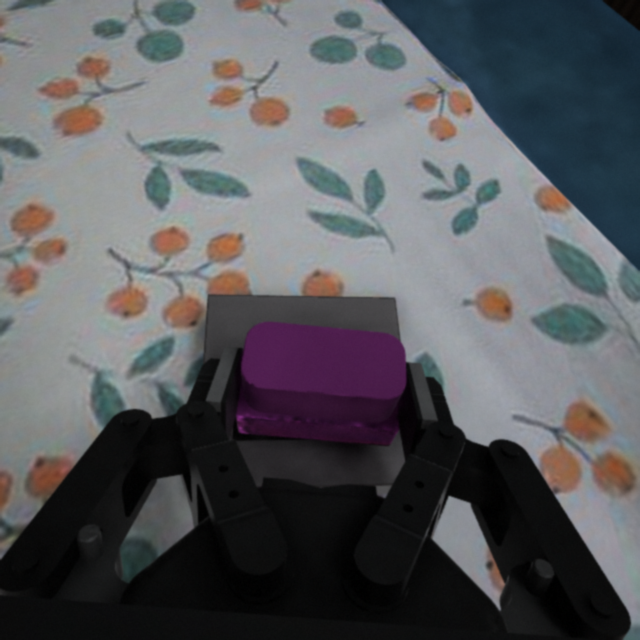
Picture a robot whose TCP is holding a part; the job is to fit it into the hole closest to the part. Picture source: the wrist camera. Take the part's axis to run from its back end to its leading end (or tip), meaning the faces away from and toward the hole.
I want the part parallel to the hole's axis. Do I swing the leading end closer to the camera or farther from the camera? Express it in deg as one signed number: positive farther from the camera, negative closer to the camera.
5

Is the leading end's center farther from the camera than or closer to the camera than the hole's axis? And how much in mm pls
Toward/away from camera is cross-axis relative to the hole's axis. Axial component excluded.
1.9 mm closer

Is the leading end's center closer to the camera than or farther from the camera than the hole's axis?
Closer

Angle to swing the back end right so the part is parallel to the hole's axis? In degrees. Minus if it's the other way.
3

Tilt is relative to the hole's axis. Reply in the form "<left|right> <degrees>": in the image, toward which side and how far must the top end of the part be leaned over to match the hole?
right 3

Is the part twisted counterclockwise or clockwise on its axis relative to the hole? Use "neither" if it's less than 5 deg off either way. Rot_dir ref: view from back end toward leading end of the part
Clockwise

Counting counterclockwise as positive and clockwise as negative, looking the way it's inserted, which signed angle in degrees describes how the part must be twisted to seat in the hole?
7°
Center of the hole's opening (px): (307, 400)
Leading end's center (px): (317, 404)
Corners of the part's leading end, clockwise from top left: (248, 364), (389, 377), (390, 446), (237, 433)
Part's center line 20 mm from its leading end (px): (320, 384)
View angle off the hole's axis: 18 deg
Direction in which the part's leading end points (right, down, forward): [-0.08, 0.54, 0.84]
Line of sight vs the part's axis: 24 deg
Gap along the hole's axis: 4.9 mm
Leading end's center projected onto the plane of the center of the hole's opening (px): (315, 407)
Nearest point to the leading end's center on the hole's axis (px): (308, 397)
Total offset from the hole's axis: 4.7 mm
